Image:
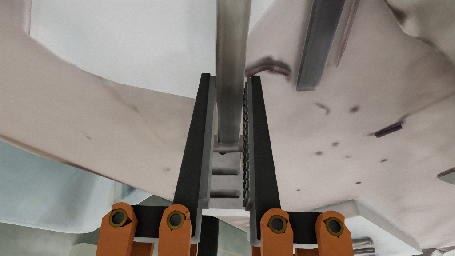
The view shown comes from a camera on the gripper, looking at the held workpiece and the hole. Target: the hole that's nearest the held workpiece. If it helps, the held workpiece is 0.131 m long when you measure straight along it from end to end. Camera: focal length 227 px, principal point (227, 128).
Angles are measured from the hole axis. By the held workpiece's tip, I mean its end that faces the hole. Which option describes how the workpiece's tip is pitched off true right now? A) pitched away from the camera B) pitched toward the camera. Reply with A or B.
B

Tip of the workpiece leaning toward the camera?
Yes

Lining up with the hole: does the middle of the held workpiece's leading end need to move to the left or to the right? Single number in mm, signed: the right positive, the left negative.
-2.9
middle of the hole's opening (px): (221, 171)
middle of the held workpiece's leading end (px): (225, 169)
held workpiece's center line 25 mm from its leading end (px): (225, 148)
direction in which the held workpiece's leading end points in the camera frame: [-0.03, 0.72, 0.69]
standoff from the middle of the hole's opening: 3.1 mm
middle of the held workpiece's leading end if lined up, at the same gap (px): (221, 169)
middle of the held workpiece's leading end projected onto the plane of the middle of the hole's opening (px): (225, 171)
